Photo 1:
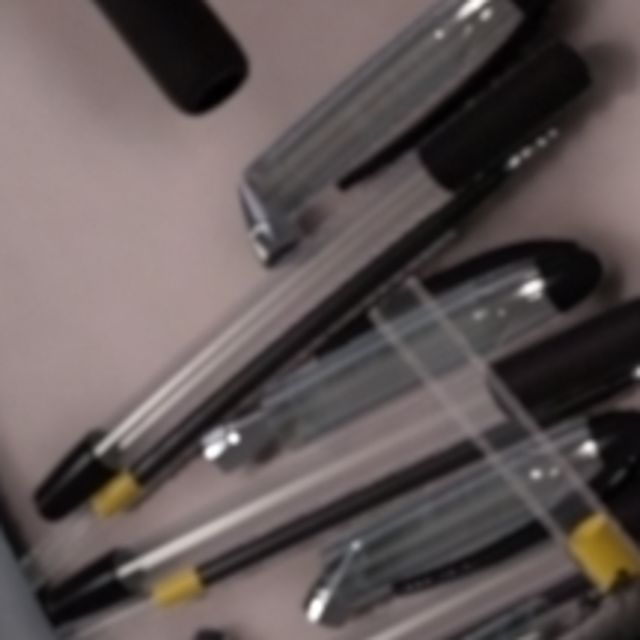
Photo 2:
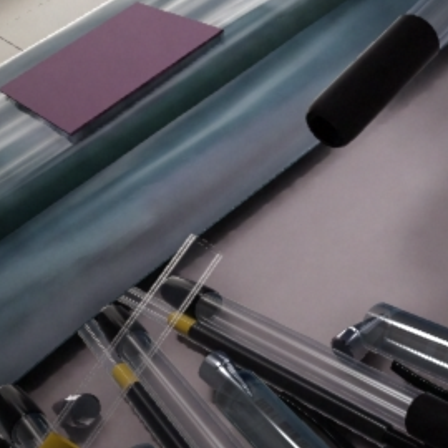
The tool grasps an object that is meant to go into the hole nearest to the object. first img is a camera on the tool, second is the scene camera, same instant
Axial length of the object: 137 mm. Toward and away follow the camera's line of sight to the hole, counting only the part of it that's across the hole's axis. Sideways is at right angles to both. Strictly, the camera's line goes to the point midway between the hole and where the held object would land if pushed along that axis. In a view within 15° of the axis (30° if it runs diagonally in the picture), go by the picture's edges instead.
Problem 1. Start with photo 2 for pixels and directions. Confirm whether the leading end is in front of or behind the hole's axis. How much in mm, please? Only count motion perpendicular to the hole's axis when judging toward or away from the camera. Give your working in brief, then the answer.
Photo 2: leading end at (206, 245), hole at (324, 129)
Photo 1: leading end at (391, 296), hole at (218, 90)
Let g be the gap along the axis, d the offset away from photo 2's camera, and s the offset to the right in photo 2
s ≈ -1.5 mm
In photo 2 it looks 23.9 mm out along the axis: 0.87 g + 0.49 d = 23.9
In photo 1 it looks 0.3 mm across the axis (right is positive): -0.54 d + 0.84 s = 0.3
Solving: g = 29.1 mm, d = -2.9 mm
Final answer: 2.9 mm in front
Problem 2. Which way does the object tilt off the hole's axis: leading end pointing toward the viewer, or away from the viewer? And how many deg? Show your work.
If it were straight, the object would be seen about 71° from end-on
It's seen about 81° from end-on
Its back end leans 81 - 71 = 10° away from the viewer, so its leading end points toward the viewer
Final answer: 10 degrees toward
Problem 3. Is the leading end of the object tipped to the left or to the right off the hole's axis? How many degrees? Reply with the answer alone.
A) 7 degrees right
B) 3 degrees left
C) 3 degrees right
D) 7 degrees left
D
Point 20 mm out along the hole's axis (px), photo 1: (336, 234)
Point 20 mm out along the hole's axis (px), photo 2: (248, 214)
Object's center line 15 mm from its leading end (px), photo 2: (142, 335)
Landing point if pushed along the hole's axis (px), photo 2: (323, 116)
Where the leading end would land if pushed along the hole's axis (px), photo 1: (214, 81)
